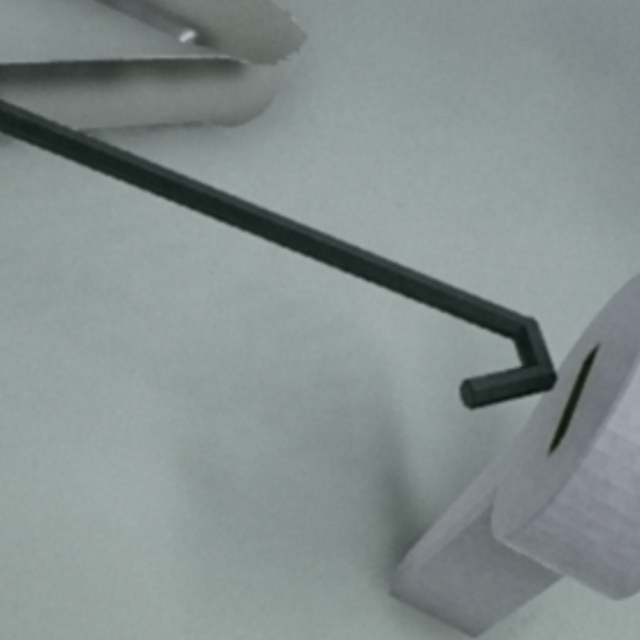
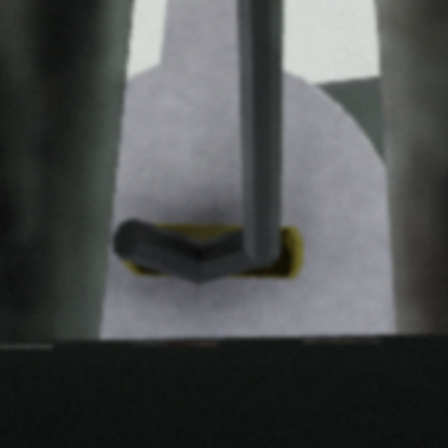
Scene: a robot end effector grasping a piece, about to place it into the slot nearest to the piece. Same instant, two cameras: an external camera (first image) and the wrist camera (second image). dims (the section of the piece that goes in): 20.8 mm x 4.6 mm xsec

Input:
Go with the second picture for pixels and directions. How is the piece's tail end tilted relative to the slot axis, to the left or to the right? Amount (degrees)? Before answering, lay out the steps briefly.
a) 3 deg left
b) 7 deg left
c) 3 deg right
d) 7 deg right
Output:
Leading end at (202, 268)
50 mm back along its center line: (190, 112)
If it were straight, that would be at (207, 197)
The difference has a component of 20.3 px to the left
At about 9.3 px/mm, that's 20.3 / 9.3 = 2.2 mm
Its tail end leans asin(2.2 / 50) = 3° that way, so its leading end points to the right
Answer: a

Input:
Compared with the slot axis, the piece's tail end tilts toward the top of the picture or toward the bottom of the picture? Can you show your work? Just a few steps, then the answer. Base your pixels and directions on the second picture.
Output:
Leading end at (202, 268)
50 mm back along its center line: (190, 112)
If it were straight, that would be at (207, 197)
The difference has a component of 86.5 px toward the top of the picture
At about 9.69 px/mm, that's 86.5 / 9.69 = 8.9 mm
Its tail end leans asin(8.9 / 50) = 10° that way, so its leading end points toward the bottom of the picture
Answer: Up

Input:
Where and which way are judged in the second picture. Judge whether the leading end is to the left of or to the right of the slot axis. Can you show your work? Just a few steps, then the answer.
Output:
Leading end at (202, 268), slot at (212, 250)
Gap along the axis ≈ 4.4 mm
Pushed straight in, it lands at (201, 274)
Its miss has a component of 9.8 px to the left
Scale that way ≈ 7.62 px/mm
Offset = 9.8 / 7.62 = 1.3 mm
Answer: Left

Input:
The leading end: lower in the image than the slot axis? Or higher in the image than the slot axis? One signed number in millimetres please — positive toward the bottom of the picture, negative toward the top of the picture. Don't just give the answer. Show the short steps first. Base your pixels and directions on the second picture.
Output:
Leading end at (202, 268), slot at (212, 250)
Gap along the axis ≈ 4.4 mm
Pushed straight in, it lands at (201, 274)
Its miss has a component of 23.5 px toward the bottom of the picture
Scale that way ≈ 8.17 px/mm
Offset = 23.5 / 8.17 = 2.9 mm
Answer: 2.9

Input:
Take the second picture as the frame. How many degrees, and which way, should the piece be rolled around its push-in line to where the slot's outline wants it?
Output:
3° clockwise.

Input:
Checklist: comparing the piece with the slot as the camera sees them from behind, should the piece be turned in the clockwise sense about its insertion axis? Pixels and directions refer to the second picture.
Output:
Yes
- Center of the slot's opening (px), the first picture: (574, 398)
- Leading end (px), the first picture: (556, 382)
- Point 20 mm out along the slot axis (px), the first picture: (467, 335)
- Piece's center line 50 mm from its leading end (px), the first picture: (250, 258)
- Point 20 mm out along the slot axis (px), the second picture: (214, 224)
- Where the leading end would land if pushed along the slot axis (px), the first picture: (580, 395)

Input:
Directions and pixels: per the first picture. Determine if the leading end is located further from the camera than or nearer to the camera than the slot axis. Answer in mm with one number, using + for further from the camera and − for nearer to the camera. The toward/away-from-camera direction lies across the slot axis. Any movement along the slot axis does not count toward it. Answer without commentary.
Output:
-3.0

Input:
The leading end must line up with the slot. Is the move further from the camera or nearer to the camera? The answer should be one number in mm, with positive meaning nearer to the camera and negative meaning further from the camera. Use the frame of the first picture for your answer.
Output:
-3.0
